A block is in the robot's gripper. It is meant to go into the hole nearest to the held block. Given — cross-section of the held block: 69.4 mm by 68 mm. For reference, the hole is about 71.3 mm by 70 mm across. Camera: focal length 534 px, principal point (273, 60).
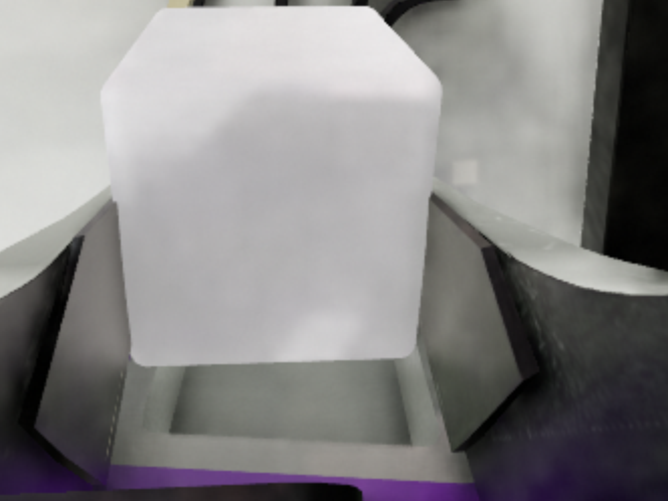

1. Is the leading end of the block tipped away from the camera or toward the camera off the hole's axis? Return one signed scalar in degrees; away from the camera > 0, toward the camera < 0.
+3

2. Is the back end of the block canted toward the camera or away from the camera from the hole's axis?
toward

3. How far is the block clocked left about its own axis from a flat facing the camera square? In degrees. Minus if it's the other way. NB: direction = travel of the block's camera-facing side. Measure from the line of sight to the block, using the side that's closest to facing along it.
-1

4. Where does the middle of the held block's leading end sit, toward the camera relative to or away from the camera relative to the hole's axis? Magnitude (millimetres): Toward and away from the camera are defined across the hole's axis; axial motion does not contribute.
away, 6 mm

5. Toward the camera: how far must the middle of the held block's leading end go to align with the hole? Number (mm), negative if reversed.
+6

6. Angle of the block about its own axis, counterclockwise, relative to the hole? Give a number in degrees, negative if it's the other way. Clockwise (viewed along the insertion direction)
+5

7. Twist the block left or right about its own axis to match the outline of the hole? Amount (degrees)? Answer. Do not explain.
left, 5 deg
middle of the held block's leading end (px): (270, 272)
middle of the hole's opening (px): (290, 327)
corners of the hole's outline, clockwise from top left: (194, 251), (393, 257), (444, 447), (136, 432)
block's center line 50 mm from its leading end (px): (269, 118)
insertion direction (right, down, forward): [0.00, 0.96, 0.26]
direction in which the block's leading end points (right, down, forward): [0.00, 0.95, 0.32]
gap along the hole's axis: 15 mm
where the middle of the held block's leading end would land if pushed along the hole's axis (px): (270, 313)
